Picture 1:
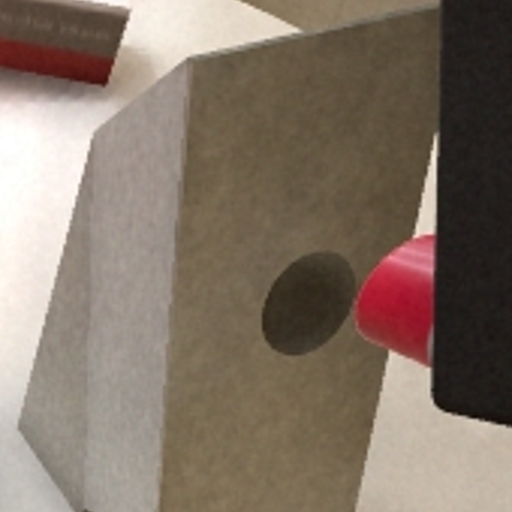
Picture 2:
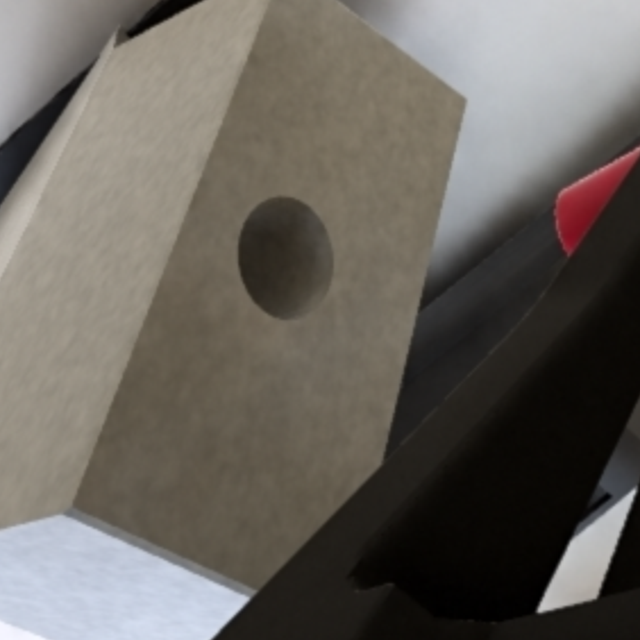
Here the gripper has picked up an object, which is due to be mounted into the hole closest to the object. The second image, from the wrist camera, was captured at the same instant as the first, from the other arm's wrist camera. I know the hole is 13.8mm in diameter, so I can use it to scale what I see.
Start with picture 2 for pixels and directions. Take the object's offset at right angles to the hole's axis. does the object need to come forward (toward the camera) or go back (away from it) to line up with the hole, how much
forward, 7.3 mm
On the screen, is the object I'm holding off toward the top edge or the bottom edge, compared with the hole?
bottom
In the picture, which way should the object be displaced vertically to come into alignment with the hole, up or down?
Up
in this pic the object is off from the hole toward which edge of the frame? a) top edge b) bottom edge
b
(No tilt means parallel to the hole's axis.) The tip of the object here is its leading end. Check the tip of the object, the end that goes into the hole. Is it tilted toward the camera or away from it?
Toward the camera
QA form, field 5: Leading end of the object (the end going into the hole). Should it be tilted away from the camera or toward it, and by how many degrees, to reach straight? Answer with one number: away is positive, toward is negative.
10°
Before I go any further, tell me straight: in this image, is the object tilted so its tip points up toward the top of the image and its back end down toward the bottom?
No
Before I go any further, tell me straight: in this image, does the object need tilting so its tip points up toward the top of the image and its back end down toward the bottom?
Yes
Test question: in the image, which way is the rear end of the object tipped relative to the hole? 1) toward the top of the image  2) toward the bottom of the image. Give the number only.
1
